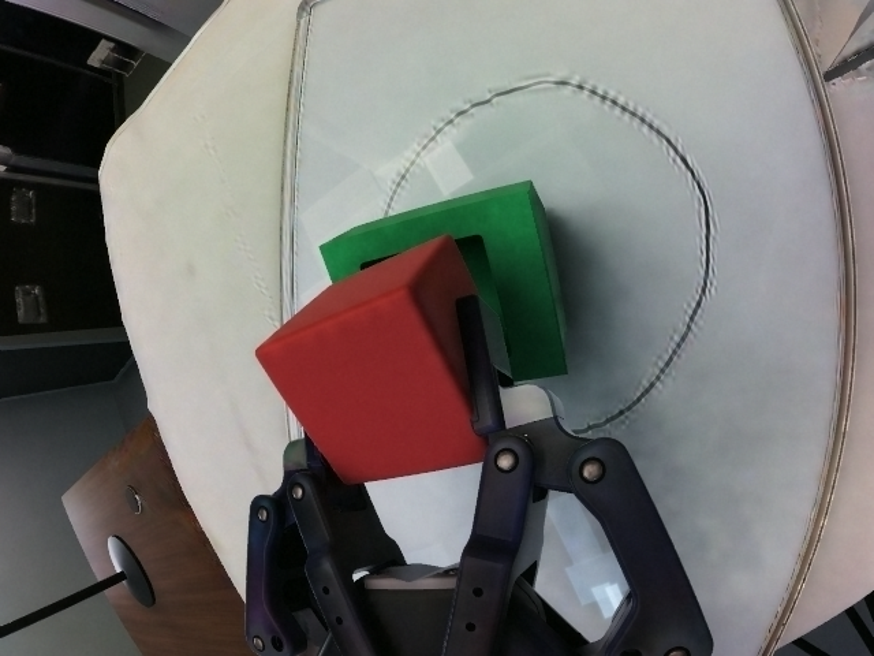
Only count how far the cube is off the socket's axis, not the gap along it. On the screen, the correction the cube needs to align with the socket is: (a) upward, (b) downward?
(b) downward
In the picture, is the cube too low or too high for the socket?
It's too high in the picture.
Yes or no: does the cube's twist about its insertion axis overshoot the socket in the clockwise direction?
No
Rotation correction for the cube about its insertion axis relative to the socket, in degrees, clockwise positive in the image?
+9
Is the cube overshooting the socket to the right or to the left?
left
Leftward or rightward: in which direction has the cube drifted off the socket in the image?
Leftward
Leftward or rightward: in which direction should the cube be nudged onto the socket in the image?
Rightward
